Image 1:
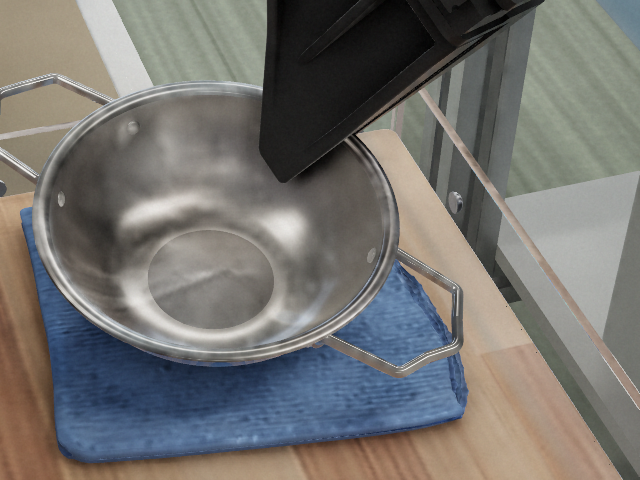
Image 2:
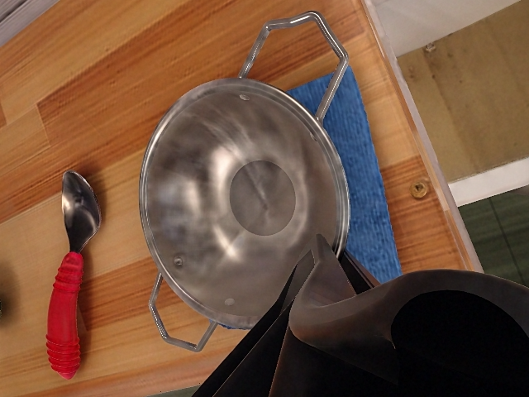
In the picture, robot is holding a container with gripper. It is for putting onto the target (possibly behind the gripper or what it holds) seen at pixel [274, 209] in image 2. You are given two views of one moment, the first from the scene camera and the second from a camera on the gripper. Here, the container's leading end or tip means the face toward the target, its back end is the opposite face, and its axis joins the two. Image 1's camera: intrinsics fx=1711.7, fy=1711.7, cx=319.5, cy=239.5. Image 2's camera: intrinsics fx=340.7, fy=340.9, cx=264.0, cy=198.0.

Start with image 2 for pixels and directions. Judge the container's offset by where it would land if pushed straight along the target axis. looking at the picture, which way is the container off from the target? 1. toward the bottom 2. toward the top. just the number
2

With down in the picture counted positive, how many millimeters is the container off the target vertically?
-6.7 mm

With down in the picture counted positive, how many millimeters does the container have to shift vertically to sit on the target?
6.7 mm

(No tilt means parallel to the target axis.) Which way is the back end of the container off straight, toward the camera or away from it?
Away from the camera, by 9°.

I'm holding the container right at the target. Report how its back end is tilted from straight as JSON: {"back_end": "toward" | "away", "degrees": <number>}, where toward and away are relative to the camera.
{"back_end": "away", "degrees": 9}

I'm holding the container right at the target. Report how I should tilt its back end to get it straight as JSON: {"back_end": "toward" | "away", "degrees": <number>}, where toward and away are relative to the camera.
{"back_end": "toward", "degrees": 9}

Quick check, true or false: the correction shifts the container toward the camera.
True
